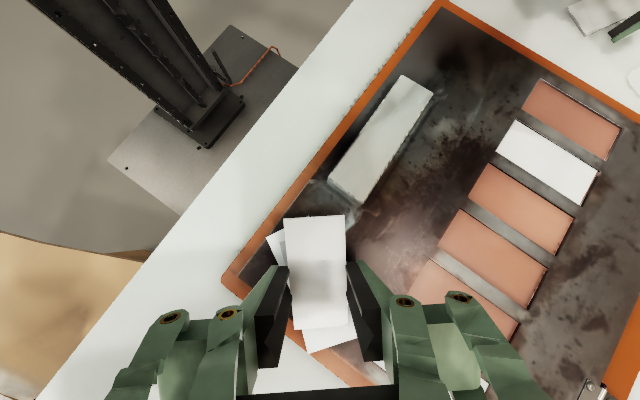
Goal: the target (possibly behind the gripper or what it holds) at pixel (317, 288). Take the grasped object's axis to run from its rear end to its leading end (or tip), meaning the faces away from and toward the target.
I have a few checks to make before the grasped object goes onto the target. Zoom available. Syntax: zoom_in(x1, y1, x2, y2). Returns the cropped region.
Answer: zoom_in(170, 100, 470, 400)
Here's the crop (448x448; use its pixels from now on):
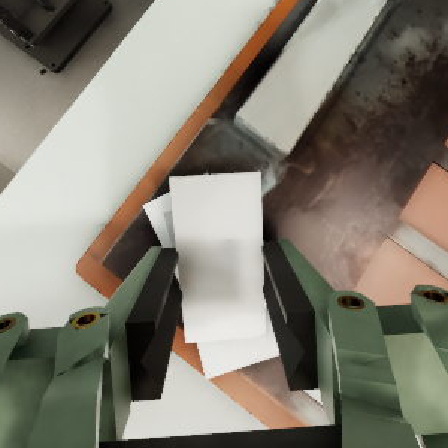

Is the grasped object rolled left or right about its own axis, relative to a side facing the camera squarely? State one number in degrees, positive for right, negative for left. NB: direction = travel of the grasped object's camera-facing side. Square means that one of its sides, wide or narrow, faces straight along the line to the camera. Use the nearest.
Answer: -2

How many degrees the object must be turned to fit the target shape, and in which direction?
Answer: 12° counterclockwise

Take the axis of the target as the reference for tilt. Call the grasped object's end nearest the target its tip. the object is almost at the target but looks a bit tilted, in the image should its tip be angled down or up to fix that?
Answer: its tip should be angled down.

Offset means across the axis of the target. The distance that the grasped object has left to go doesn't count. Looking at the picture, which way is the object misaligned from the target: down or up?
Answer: Up

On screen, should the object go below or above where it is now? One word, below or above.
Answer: below

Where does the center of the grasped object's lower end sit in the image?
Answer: (220, 260)

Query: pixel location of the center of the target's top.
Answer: (220, 281)

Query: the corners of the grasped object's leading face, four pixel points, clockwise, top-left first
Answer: (169, 177), (260, 171), (265, 333), (186, 339)

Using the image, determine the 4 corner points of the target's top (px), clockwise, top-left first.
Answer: (162, 211), (234, 191), (282, 355), (205, 380)

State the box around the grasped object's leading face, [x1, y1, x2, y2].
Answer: [169, 171, 265, 339]

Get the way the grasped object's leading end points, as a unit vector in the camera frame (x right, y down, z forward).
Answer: [-0.03, -0.22, 0.97]

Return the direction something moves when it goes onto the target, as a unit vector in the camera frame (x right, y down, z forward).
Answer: [-0.02, 0.15, 0.99]

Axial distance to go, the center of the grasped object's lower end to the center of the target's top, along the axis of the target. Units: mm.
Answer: Hard to tell when looking along the axis: about 6 to 22 mm. A side view would settle it.

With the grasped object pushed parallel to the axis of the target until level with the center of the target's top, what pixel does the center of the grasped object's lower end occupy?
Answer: (220, 253)

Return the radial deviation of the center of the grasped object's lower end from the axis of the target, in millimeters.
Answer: 12.4 mm
